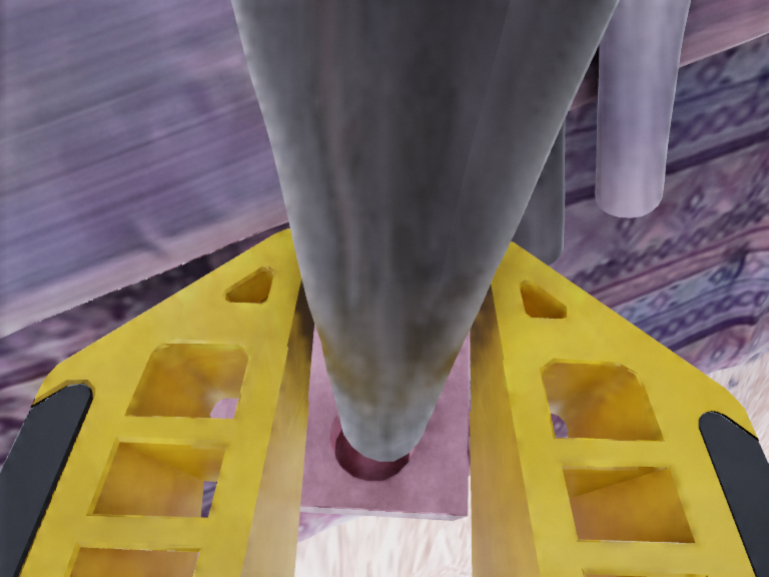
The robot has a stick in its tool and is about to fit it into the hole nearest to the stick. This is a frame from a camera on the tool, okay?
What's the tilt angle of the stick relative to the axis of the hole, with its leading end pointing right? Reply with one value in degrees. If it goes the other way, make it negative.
0
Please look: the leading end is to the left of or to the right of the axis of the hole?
right
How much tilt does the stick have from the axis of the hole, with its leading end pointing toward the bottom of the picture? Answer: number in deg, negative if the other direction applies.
0
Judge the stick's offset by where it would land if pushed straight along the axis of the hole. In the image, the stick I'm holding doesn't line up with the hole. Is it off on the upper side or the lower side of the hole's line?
upper
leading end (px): (383, 418)
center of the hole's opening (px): (372, 436)
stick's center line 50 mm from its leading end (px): (387, 372)
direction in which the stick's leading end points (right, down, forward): [-0.02, 0.35, 0.94]
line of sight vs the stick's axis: 10°
